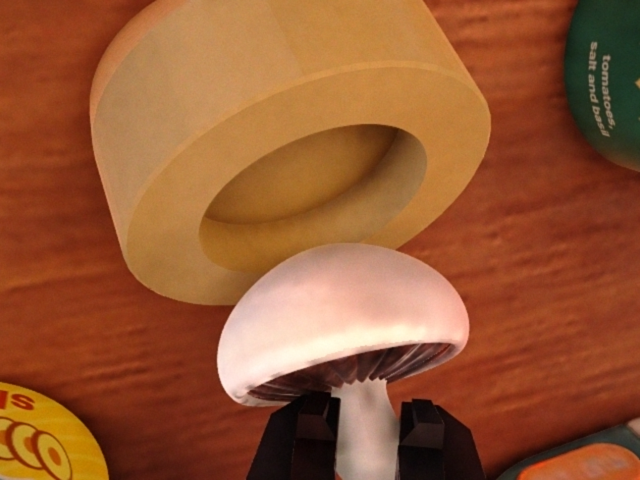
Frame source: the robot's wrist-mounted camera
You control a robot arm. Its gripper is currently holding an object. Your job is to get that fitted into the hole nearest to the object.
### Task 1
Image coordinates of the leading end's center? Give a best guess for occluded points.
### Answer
(320, 250)
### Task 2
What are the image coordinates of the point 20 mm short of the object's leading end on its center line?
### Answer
(345, 353)
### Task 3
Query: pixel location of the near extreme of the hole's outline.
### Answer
(289, 142)
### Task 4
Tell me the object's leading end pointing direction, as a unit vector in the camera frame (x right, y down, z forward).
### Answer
[-0.22, -0.91, 0.34]
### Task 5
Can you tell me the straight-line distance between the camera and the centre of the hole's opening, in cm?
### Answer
12.8 cm
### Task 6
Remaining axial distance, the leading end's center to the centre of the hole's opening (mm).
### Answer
1.9 mm
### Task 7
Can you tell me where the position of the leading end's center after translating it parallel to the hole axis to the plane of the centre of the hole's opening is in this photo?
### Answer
(317, 242)
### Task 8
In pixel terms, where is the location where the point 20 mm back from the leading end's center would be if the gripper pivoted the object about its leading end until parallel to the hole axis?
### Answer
(361, 344)
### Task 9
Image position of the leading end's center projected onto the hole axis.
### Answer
(320, 215)
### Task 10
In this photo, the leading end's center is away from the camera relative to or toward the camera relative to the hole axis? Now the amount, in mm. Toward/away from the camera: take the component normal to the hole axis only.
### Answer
away, 12.6 mm
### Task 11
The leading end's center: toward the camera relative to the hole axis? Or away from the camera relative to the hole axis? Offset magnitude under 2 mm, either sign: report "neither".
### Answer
away
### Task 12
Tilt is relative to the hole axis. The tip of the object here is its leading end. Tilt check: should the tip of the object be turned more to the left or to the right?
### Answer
left
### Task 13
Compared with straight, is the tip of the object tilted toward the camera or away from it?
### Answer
The tip is tilted 7° toward the camera.
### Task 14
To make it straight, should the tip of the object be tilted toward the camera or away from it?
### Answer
The tip should be tilted 7° away from the camera.
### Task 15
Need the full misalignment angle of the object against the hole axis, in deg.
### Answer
12°
